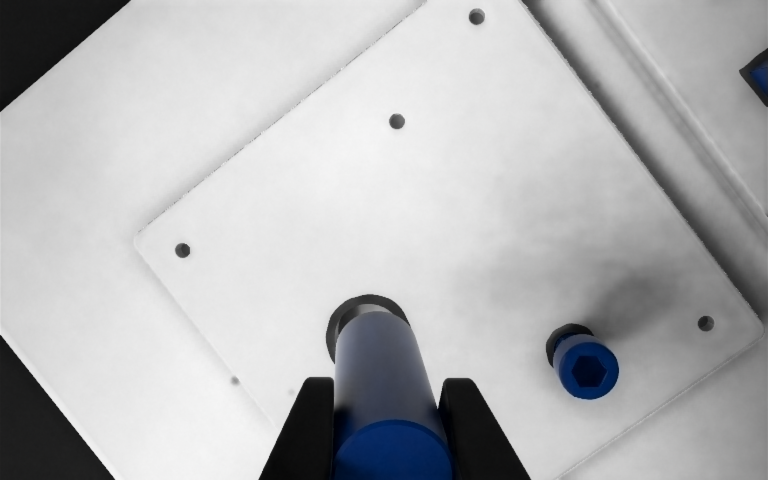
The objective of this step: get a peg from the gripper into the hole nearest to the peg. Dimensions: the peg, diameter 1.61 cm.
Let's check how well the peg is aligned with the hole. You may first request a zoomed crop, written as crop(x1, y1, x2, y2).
crop(240, 170, 550, 480)
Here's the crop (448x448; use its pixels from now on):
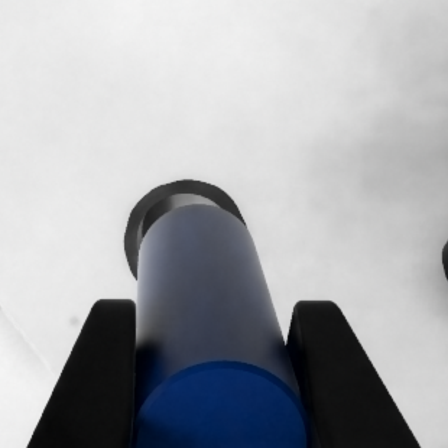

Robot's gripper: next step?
Swing the peg's rear end 7 degrees left and 5 degrees toward the top of the picture, pivoting on its leading end. Move the peg 5 mm left and 6 mm toward the bottom of the picture. Then slide it straight in.

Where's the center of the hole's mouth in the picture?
[186, 242]

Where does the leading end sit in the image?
[197, 260]

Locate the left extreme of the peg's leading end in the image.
[138, 261]

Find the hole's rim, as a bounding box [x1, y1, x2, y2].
[136, 194, 235, 291]

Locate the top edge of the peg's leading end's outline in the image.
[197, 202]

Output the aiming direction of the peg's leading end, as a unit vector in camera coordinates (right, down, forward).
[-0.05, -0.18, 0.98]

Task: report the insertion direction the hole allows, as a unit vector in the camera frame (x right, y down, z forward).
[0.07, -0.10, 0.99]

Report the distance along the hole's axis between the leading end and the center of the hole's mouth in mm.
Unclear when looking along the axis: roughly 24 to 42 mm. A look from the side would help.

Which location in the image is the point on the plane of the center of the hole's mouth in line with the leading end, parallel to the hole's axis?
[213, 209]

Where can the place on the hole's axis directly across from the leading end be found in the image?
[163, 300]
